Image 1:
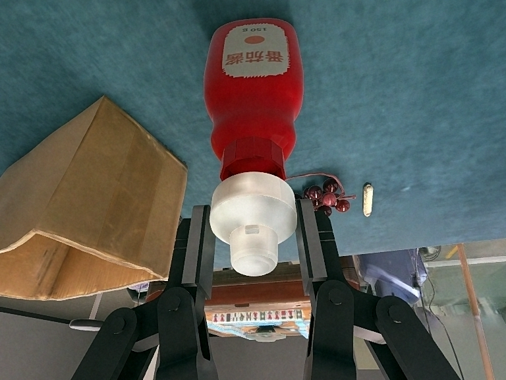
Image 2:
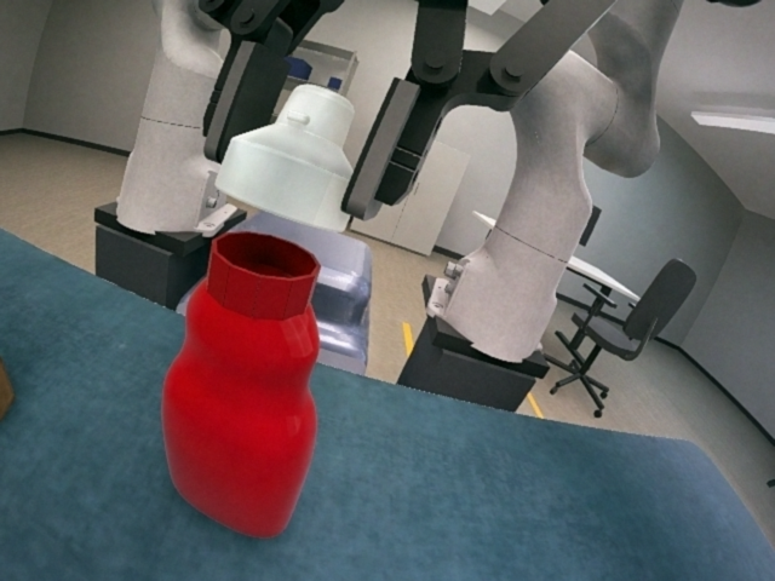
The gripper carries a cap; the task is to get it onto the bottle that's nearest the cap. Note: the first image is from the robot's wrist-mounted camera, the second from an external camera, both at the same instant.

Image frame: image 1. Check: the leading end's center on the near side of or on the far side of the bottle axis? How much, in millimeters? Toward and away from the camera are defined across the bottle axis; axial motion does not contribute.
0 mm
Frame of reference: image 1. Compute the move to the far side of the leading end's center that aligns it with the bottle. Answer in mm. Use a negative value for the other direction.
0
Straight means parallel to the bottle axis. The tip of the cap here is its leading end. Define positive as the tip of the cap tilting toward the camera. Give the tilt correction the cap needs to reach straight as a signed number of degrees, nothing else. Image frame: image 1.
9
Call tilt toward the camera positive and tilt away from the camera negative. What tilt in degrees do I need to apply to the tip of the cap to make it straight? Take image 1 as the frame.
+9°
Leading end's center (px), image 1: (253, 201)
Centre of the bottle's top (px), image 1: (252, 177)
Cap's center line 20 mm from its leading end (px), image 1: (253, 234)
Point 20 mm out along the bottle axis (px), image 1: (252, 209)
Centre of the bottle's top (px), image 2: (266, 252)
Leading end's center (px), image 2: (279, 206)
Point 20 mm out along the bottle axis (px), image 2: (282, 191)
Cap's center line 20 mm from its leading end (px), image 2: (304, 144)
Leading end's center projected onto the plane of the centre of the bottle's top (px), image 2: (267, 253)
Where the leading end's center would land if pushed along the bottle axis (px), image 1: (253, 177)
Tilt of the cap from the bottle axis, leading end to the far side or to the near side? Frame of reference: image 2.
Near side
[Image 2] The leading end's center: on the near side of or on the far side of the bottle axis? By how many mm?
0 mm
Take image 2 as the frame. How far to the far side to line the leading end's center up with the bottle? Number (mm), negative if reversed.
0
